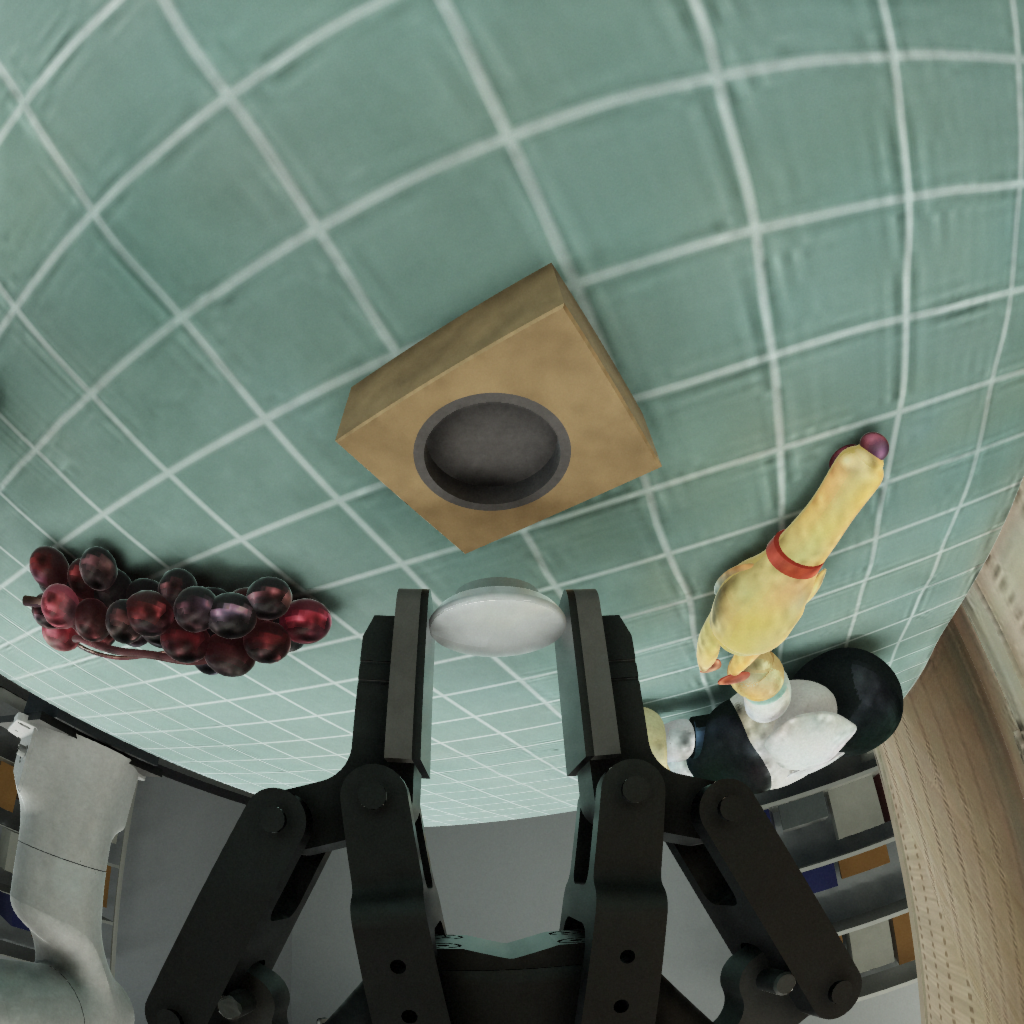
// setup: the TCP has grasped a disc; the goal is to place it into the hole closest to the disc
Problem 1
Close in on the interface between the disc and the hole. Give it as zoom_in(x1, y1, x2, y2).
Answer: zoom_in(330, 310, 690, 670)
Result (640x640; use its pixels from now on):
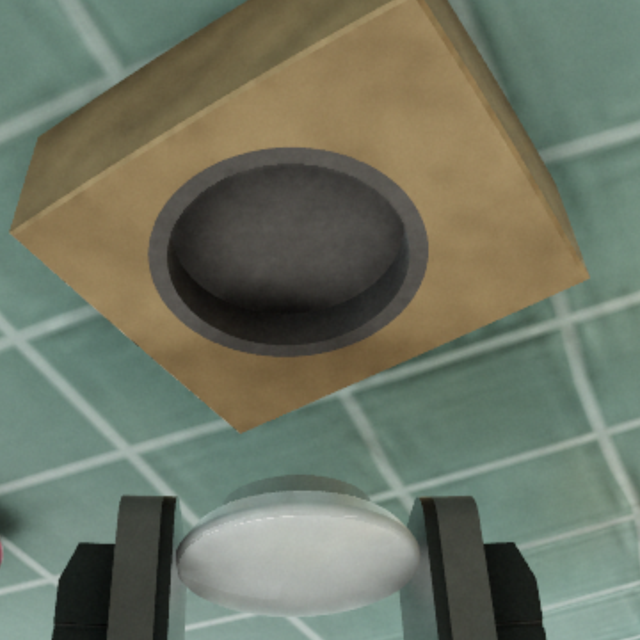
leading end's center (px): (296, 514)
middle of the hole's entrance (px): (288, 262)
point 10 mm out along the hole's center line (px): (290, 315)
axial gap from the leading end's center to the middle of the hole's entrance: 29.9 mm
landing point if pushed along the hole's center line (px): (289, 338)

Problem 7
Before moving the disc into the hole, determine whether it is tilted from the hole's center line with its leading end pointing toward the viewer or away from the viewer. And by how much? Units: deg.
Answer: toward, 4 deg

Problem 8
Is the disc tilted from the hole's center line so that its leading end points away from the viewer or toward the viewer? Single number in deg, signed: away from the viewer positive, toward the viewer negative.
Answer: -4

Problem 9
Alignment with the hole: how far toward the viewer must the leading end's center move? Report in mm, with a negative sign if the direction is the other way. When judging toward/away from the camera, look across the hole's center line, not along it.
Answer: 14.8

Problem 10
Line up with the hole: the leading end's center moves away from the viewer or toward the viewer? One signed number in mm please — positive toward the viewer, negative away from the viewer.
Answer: 14.8
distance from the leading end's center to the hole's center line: 14.8 mm
